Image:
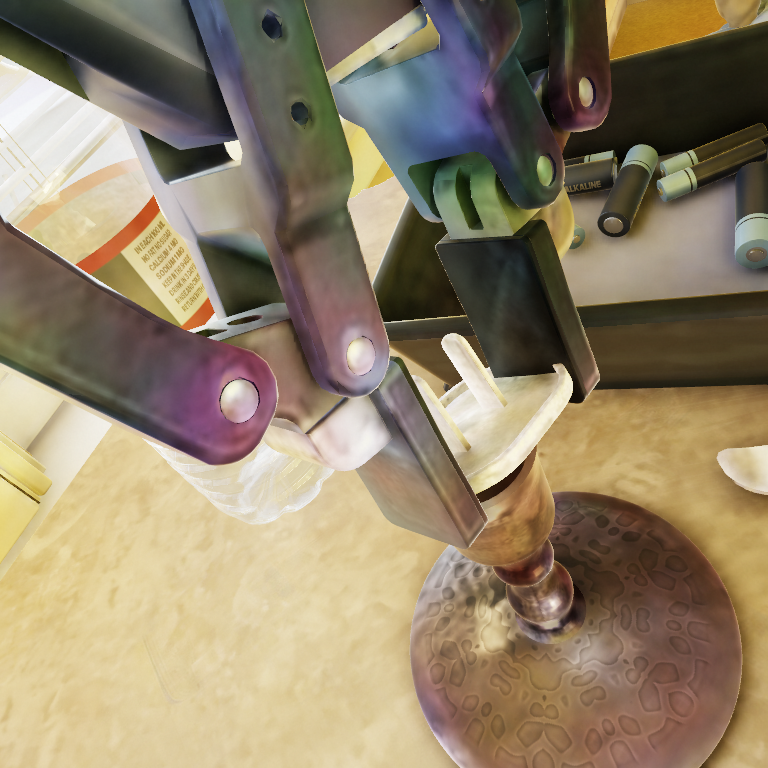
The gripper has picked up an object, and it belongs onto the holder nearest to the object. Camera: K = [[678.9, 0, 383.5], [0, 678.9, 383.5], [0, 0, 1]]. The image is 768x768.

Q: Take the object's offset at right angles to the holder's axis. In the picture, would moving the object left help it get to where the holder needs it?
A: Yes

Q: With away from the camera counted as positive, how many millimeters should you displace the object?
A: 4.4 mm

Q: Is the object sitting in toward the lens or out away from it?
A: in

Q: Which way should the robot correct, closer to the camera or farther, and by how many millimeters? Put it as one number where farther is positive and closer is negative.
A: +4.4 mm

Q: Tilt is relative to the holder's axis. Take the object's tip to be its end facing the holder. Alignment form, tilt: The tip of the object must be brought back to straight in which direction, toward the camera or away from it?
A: The tip must be brought back 23° away from the camera.

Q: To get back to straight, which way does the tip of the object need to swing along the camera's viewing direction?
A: Away from the camera

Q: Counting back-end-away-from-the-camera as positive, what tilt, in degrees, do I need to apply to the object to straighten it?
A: -23 degrees

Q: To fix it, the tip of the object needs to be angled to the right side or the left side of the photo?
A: It needs to be angled to the left side.

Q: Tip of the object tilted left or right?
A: Right
